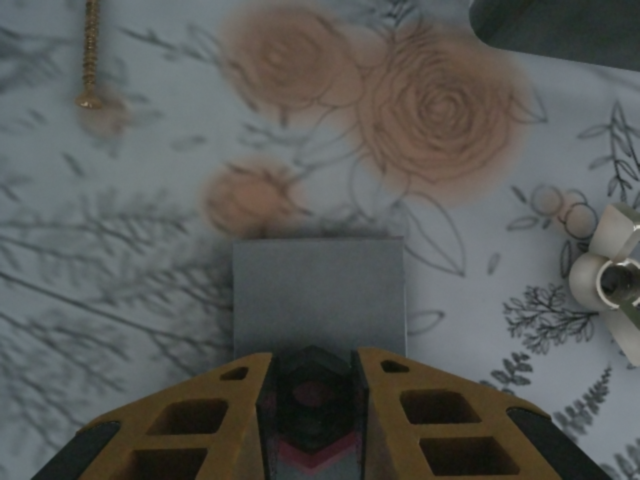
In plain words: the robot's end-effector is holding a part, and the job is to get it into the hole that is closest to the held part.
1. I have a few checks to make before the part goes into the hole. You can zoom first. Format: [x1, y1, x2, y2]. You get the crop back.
[180, 210, 450, 480]
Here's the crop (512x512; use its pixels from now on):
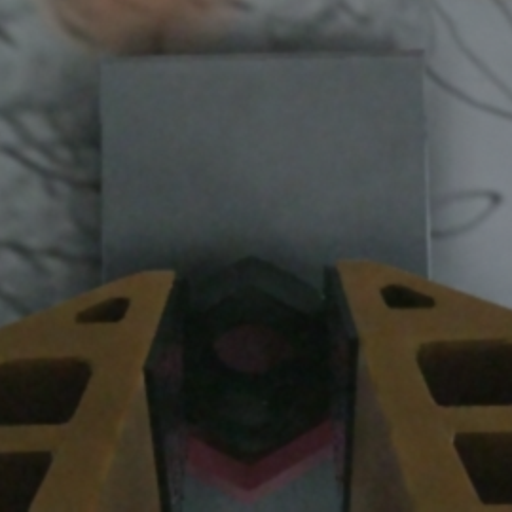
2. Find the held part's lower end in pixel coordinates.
(252, 330)
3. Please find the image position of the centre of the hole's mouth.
(246, 393)
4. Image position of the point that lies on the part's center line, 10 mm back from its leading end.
(251, 370)
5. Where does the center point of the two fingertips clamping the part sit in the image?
(251, 296)
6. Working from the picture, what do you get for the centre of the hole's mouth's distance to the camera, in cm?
10.8 cm
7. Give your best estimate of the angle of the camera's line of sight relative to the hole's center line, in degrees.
22 deg
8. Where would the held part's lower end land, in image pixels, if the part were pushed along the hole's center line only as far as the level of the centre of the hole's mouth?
(252, 326)
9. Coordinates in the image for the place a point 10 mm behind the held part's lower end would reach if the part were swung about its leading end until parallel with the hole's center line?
(251, 359)
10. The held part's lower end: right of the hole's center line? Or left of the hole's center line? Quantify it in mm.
Right, 0.4 mm
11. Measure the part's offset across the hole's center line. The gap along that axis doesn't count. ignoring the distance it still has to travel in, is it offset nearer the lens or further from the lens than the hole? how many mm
nearer the lens, 8.4 mm
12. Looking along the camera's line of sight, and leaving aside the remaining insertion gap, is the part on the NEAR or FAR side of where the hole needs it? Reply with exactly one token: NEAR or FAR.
NEAR
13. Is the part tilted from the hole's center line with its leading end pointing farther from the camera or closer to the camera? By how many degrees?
Closer, 7 deg
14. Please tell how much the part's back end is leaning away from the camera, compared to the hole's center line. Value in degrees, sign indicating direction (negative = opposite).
7
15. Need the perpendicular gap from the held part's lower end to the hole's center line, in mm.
8.4 mm
